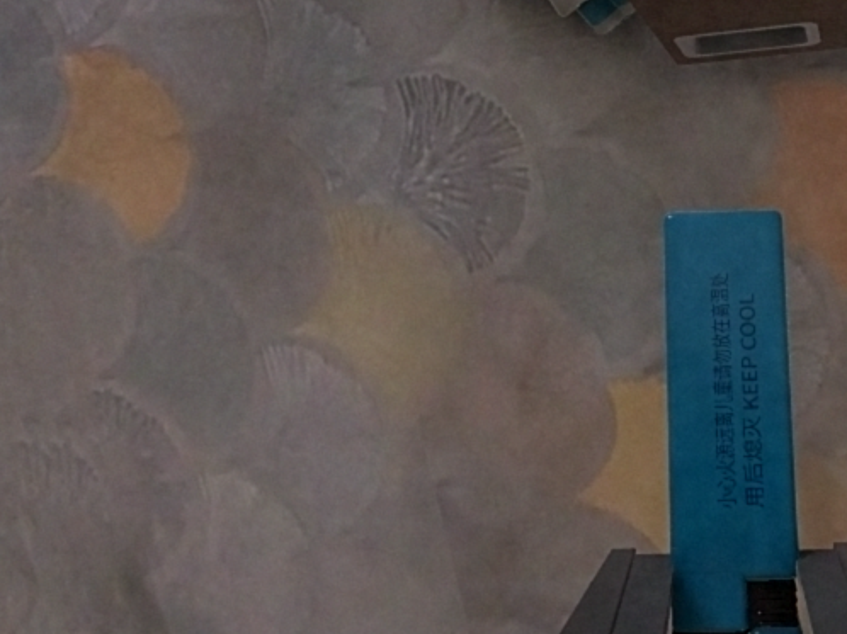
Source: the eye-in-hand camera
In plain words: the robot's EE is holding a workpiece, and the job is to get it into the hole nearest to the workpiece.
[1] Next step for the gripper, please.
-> Tilt the workpiece's rear end 5° nearer to the camera, pivoting on its leading end. Roll it 9° anticlockwise, as seen from its rear end. Shift the workpiece 8 mm to the right. Then slide it straight in.
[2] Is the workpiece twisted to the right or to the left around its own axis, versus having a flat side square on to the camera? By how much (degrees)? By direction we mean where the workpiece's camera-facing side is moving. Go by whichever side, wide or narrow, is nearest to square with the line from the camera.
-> 0°
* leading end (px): [722, 211]
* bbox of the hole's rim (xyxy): [685, 25, 808, 55]
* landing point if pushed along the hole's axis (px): [712, 43]
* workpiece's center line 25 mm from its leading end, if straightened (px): [730, 342]
